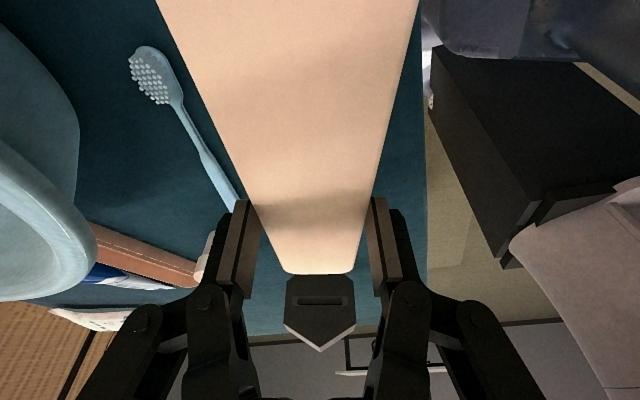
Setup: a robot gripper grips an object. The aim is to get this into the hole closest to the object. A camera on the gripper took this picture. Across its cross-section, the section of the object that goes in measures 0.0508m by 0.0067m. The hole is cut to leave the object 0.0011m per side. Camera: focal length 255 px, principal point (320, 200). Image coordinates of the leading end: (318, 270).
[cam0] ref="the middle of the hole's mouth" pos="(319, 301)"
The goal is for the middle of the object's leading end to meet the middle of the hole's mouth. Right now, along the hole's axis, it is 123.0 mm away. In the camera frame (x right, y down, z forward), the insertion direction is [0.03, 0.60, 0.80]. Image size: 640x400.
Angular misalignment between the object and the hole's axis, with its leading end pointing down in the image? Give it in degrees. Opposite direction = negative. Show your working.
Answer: Leading end at (318, 270)
50 mm back along its center line: (315, 244)
If it were straight, that would be at (316, 239)
The difference has a component of 4.9 px down in the image
At about 1.5 px/mm, that's 4.9 / 1.5 = 3.3 mm
Its rear end leans asin(3.3 / 50) = 4° that way, so its leading end points up in the image
Final answer: -4
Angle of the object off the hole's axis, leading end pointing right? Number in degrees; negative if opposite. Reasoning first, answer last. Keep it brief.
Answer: Leading end at (318, 270)
50 mm back along its center line: (315, 244)
If it were straight, that would be at (316, 239)
The difference has a component of 0.4 px left
At about 1.67 px/mm, that's 0.4 / 1.67 = 0.2 mm
Its rear end leans asin(0.2 / 50) = 0° that way
Final answer: 0
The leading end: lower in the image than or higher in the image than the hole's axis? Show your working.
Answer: Leading end at (318, 270), hole at (319, 301)
Gap along the axis ≈ 123.0 mm
Pushed straight in, it lands at (321, 311)
Its miss has a component of 9.7 px down in the image
Scale that way ≈ 0.91 px/mm
Offset = 9.7 / 0.91 = 10.7 mm
Final answer: Lower
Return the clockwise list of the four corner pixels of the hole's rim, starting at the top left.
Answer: (297, 297), (342, 297), (342, 305), (296, 305)
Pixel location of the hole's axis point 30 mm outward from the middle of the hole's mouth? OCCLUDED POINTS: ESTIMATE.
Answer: (319, 293)
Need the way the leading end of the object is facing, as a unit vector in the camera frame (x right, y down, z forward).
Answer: [0.03, 0.54, 0.84]
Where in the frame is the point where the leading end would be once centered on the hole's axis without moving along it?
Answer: (315, 257)
